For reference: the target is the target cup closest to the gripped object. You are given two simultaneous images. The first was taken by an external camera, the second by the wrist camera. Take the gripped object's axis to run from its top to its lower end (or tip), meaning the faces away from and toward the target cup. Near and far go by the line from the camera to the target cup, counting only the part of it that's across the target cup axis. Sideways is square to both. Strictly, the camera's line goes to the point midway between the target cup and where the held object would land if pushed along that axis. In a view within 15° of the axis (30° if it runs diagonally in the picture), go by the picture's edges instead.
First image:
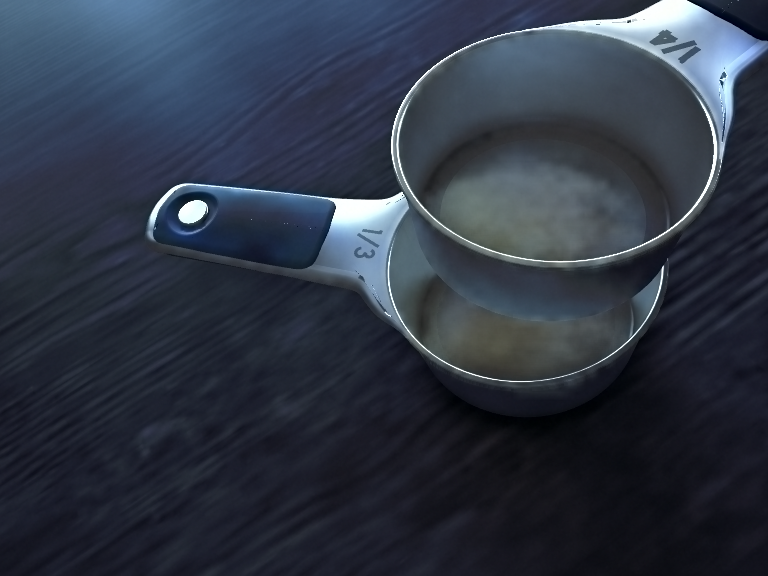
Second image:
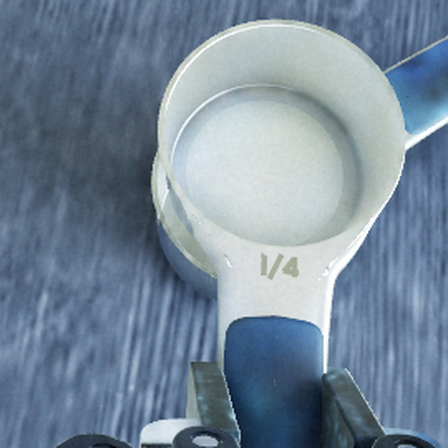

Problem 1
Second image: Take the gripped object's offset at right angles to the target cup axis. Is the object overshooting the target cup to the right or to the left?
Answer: left
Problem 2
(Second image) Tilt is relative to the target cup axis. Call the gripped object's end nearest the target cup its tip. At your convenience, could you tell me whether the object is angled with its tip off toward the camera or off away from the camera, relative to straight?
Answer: Away
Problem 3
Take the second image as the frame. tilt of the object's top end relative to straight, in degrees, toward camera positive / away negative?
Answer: +5°
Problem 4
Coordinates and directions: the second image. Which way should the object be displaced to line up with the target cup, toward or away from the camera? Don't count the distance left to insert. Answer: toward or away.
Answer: away
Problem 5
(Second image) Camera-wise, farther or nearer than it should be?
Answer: Nearer
